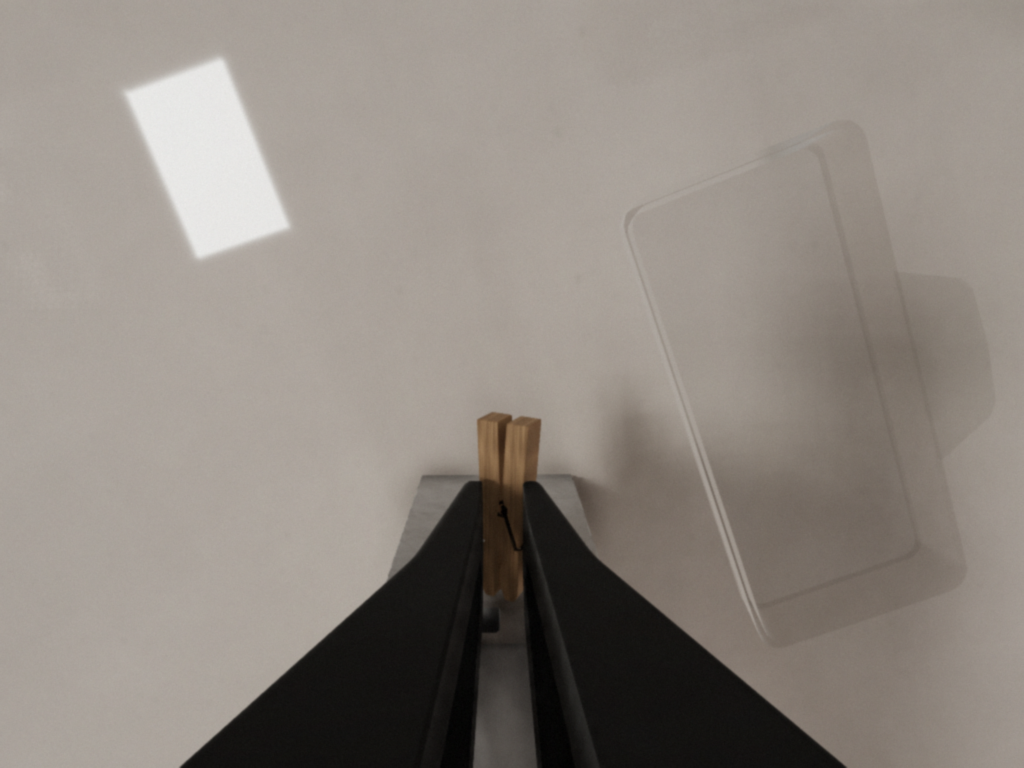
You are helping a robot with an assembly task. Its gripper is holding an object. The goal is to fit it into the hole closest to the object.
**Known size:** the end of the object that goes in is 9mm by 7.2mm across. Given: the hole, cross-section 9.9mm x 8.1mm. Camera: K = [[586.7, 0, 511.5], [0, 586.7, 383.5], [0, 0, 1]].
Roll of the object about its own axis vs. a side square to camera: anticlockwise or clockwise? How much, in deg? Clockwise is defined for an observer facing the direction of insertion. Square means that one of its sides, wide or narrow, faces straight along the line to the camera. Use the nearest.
Clockwise, 25 degrees

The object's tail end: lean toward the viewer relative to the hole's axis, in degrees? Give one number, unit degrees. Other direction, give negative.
0

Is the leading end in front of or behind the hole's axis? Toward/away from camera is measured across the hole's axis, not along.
Behind

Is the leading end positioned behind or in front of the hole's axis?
Behind

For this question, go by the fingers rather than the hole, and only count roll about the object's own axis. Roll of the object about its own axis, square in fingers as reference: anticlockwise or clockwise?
Clockwise

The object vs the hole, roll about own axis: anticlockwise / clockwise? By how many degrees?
Clockwise, 27 degrees

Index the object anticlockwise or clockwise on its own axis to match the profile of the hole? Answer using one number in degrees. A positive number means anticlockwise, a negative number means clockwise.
27

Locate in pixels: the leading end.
[506, 590]

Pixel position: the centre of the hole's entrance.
[475, 619]

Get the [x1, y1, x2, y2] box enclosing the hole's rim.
[448, 607, 500, 632]

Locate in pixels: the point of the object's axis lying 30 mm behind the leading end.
[509, 451]

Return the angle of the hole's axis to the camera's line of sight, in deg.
55 degrees

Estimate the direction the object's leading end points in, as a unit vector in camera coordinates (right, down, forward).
[-0.02, 0.98, 0.21]

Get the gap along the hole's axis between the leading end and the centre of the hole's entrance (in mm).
2.5 mm

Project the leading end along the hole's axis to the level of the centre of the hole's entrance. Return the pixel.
[506, 601]

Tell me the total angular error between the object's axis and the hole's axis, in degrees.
1 degree
